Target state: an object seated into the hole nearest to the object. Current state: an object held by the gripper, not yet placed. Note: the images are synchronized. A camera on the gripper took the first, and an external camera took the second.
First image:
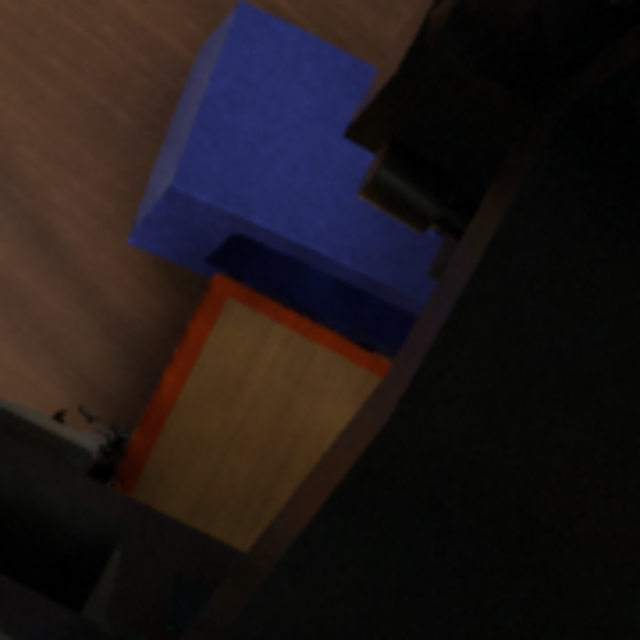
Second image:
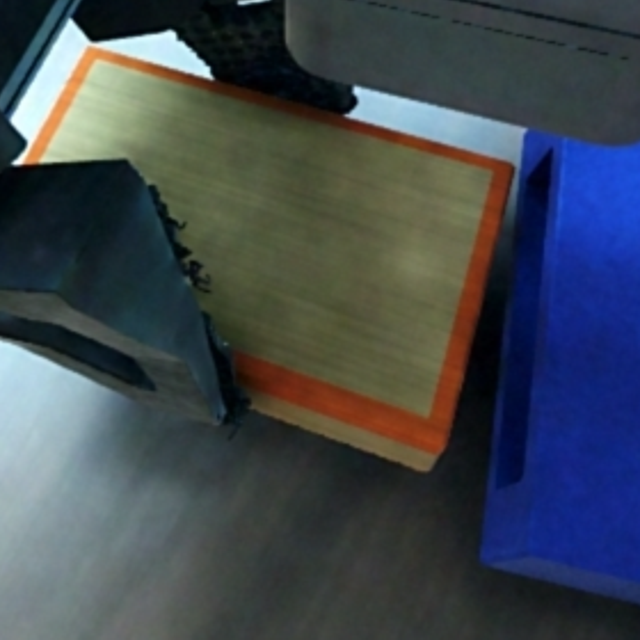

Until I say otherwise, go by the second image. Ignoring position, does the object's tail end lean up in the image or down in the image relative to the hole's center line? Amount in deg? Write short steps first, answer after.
Leading end at x=475, y=311
50 mm back along its center line: x=229, y=232
If it were straight, that would be at x=220, y=257
The difference has a component of 25.6 px up in the image
At about 4.93 px/mm, that's 25.6 / 4.93 = 5.2 mm
Its tail end leans asin(5.2 / 50) = 6° that way, so its leading end points down in the image
So: Up, 6 deg
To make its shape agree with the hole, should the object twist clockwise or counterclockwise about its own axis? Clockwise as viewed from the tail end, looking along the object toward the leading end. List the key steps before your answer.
Across its leading end, its midline runs from x=437, y=462 to x=508, y=182
Matched to the hole, that would run from x=432, y=469 to x=514, y=170
So it's rolled about 10° counterclockwise
So: Clockwise
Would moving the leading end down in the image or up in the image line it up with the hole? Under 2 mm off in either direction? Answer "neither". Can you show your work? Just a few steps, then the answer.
Leading end at x=475, y=311, hole at x=524, y=313
Gap along the axis ≈ 8.5 mm
Pushed straight in, it lands at x=520, y=321
Its miss has a component of 8.0 px down in the image
Scale that way ≈ 5.25 px/mm
Offset = 8.0 / 5.25 = 1.5 mm
So: neither
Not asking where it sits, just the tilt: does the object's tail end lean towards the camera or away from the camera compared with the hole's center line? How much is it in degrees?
Away, 7 deg
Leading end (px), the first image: x=356, y=358
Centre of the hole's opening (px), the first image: x=368, y=314
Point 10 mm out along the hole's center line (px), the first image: x=356, y=361
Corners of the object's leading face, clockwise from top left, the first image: x=217, y=268, x=510, y=427, x=474, y=438, x=203, y=293
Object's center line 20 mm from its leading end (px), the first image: x=315, y=449
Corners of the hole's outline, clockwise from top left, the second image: x=553, y=143, x=523, y=479, x=494, y=491, x=526, y=178
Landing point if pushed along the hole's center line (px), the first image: x=366, y=319
